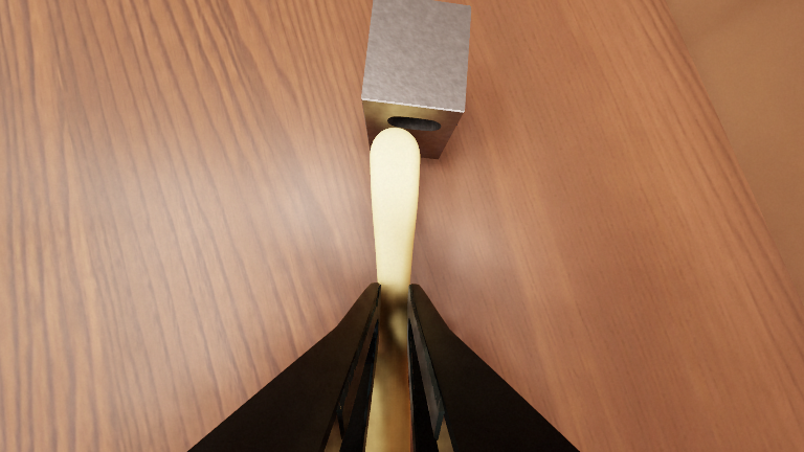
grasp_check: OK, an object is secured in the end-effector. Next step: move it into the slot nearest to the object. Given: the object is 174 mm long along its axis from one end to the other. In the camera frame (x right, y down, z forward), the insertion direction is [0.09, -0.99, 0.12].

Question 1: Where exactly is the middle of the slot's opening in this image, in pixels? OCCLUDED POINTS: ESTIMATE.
x=414, y=123
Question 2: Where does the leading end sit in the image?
x=395, y=128
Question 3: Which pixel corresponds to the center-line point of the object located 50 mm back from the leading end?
x=395, y=238
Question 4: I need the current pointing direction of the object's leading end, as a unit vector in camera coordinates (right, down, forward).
[0.00, -0.99, 0.12]
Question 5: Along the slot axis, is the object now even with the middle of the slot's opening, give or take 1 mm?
Yes
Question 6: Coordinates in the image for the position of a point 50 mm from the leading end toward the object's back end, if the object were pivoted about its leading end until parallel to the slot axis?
x=384, y=238
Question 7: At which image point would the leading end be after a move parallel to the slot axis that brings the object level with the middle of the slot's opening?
x=395, y=128
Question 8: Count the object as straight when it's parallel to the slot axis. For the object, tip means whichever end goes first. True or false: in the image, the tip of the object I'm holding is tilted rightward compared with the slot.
False
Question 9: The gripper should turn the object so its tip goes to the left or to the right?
So the tip goes to the right.
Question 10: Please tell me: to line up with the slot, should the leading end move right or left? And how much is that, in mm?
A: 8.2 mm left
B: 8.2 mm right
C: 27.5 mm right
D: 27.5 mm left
B
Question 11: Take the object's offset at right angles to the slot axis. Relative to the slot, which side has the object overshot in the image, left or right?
Left
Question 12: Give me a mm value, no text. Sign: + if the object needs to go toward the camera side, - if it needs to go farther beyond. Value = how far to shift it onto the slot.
5.6
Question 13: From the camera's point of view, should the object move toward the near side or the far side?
Toward the near side.
